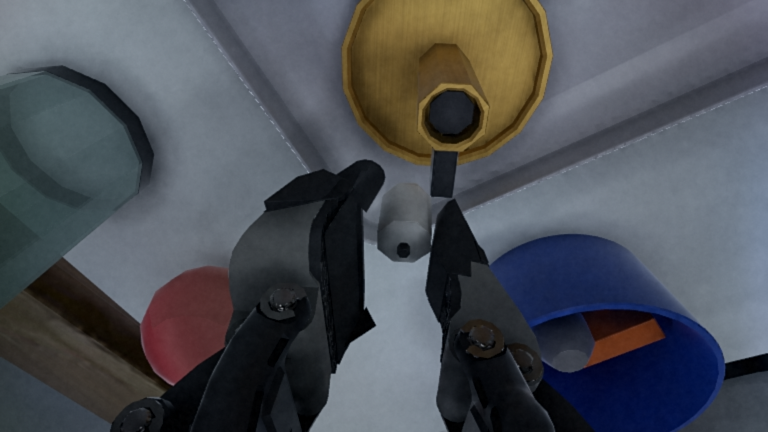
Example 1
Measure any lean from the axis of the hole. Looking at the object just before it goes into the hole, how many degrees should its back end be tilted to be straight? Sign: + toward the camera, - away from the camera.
+4.9°
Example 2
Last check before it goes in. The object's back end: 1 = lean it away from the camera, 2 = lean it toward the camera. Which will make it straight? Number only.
2
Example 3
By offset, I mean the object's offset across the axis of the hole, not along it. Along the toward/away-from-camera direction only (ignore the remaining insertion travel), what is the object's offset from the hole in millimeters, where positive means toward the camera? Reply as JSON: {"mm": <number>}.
{"mm": -23.2}
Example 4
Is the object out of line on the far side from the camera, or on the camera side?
On the far side from the camera, 23.2 mm.
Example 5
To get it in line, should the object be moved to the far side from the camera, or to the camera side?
To the camera side, 23.2 mm.
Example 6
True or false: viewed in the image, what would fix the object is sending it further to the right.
True
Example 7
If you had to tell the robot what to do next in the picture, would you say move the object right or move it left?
I'd say move it right.
